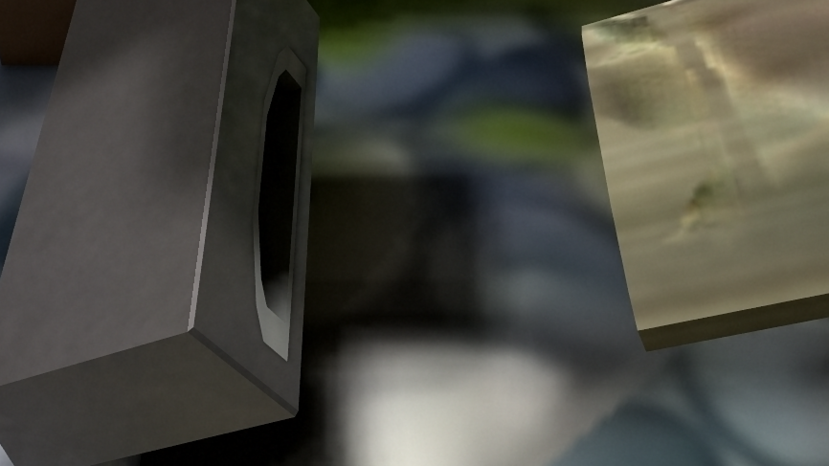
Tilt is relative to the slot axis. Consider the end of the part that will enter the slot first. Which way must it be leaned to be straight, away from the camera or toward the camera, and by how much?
Away from the camera, 4°
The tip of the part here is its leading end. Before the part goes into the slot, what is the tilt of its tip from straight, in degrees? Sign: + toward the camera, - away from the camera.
+4°
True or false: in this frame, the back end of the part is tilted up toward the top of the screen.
False
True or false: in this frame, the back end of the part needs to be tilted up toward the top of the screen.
True
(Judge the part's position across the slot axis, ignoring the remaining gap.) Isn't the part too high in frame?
No
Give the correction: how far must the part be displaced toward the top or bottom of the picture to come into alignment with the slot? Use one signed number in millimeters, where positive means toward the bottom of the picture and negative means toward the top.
-11.6 mm
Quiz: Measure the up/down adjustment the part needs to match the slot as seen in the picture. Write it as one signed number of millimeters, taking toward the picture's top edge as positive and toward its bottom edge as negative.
+11.6 mm
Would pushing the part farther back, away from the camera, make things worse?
No
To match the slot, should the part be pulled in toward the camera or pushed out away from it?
Pushed out
